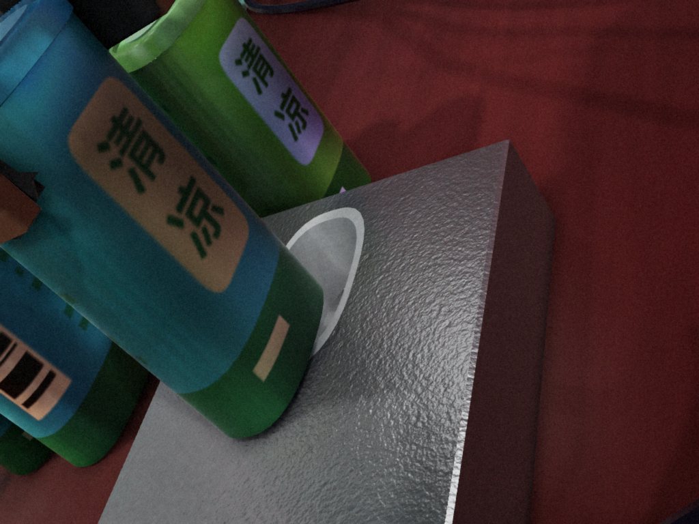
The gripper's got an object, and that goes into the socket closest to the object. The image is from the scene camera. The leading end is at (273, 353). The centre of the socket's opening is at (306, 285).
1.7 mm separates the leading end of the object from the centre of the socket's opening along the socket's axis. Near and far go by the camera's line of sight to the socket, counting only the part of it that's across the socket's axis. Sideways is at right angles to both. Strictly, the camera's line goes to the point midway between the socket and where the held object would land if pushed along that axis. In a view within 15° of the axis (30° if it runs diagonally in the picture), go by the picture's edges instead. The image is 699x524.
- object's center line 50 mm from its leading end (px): (97, 183)
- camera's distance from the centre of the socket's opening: 18.2 cm
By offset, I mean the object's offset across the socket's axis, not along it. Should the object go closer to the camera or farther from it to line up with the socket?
Farther
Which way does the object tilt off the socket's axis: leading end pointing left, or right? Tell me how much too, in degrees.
right, 1°
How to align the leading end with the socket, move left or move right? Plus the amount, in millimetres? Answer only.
right, 14.9 mm
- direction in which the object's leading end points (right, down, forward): [0.55, 0.64, 0.54]
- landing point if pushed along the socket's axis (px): (277, 358)
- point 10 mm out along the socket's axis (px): (280, 255)
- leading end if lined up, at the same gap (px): (302, 280)
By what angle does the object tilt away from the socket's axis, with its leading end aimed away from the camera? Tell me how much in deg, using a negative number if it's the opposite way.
-1
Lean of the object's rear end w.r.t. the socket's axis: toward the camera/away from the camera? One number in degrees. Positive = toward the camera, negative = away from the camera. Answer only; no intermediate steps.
-1
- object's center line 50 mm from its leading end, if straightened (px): (101, 182)
